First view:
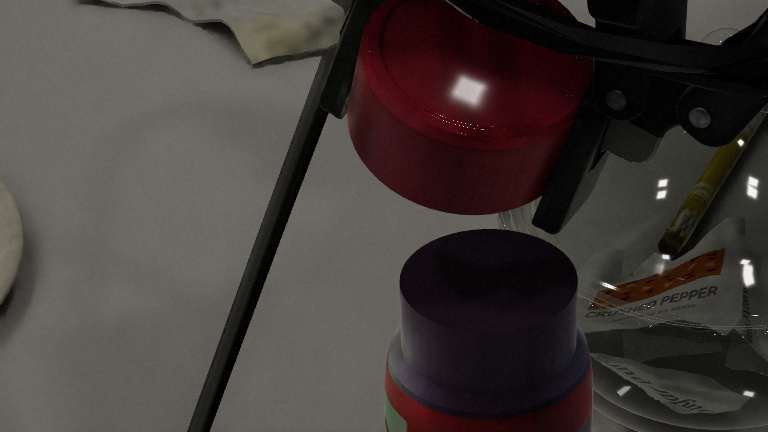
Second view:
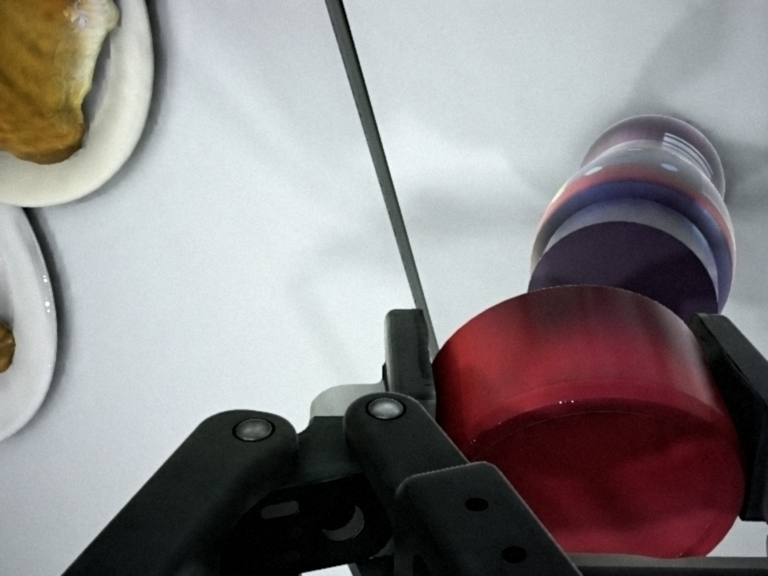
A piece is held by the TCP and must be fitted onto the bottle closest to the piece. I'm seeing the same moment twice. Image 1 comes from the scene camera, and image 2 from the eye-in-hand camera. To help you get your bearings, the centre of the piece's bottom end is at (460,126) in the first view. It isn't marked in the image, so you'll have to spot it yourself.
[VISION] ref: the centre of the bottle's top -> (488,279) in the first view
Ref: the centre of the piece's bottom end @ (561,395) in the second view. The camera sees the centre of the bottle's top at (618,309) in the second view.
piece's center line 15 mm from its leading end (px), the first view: (471,85)
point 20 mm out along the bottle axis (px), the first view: (488,209)
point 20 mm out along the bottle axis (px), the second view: (609,347)
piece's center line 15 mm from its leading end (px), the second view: (572,455)
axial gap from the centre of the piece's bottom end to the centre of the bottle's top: 41.5 mm
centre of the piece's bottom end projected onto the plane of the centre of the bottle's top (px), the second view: (589,309)
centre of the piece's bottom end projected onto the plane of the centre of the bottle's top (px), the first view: (462,274)
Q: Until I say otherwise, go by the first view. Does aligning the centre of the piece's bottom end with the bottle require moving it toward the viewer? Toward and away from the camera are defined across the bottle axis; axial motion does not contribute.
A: yes
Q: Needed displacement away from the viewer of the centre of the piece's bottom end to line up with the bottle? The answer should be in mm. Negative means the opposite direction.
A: -1.9
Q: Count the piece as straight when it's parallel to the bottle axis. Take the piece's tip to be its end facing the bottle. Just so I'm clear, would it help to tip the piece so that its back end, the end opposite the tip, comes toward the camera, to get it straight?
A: No
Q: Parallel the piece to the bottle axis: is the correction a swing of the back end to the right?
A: no
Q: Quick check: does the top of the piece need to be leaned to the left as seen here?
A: Yes.
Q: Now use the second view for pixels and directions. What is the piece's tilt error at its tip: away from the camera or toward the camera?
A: The tip is off by 10.4° toward the camera.
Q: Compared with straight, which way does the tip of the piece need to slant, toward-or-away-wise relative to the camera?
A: Away from the camera
